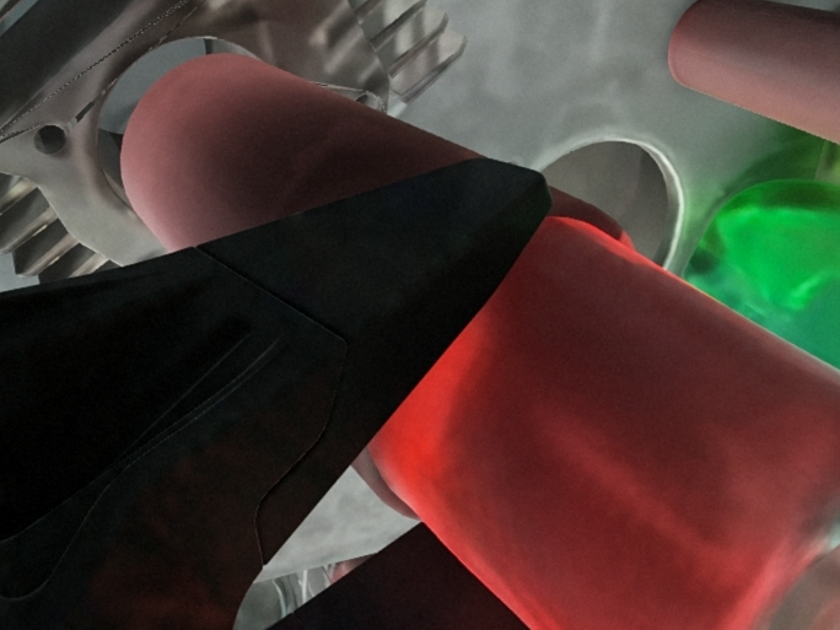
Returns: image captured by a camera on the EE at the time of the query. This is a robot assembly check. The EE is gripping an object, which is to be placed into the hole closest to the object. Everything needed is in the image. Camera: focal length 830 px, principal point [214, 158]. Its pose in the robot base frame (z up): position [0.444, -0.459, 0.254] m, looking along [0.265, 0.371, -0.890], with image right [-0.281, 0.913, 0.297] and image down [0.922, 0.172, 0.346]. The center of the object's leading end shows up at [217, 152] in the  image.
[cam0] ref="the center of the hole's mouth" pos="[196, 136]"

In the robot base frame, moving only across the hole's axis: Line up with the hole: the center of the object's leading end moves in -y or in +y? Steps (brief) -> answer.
Move right ≈ -1.4 mm, along [-0.29, 0.96, 0.00]
Move down in the image ≈ 0.0 mm, along [0.96, 0.29, 0.00]
y: -1.4 × 0.96 + 0.0 × 0.29 = -1.3 mm
Final answer: -y
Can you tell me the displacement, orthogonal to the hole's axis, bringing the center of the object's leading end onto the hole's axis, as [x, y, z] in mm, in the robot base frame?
[0.4, -1.3, 0.0]
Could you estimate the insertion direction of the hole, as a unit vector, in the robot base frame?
[0.00, 0.00, -1.00]
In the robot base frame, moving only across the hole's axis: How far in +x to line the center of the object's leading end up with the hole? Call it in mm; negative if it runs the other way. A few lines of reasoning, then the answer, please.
Move right ≈ -1.4 mm, along [-0.29, 0.96, 0.00]
Move down in the image ≈ 0.0 mm, along [0.96, 0.29, 0.00]
x: -1.4 × -0.29 + 0.0 × 0.96 = 0.4 mm
Final answer: 0.4
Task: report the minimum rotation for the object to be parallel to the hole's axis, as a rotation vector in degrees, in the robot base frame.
[5, 4, 0]
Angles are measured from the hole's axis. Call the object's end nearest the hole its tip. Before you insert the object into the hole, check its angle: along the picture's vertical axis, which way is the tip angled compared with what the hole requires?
Down
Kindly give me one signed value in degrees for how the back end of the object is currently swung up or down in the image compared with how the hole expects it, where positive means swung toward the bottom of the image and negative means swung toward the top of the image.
-2°
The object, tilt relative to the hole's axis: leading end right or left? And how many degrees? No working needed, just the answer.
Left, 6°
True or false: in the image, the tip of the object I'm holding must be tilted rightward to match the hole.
True
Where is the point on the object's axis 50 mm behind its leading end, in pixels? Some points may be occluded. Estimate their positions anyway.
[328, 234]
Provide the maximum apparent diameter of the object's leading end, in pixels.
200 px
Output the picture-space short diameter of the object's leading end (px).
175 px
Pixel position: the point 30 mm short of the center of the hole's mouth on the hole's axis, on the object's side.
[236, 181]
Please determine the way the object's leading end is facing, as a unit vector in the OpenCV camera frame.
[-0.39, -0.30, 0.87]
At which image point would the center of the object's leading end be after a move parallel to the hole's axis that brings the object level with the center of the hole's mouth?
[202, 135]
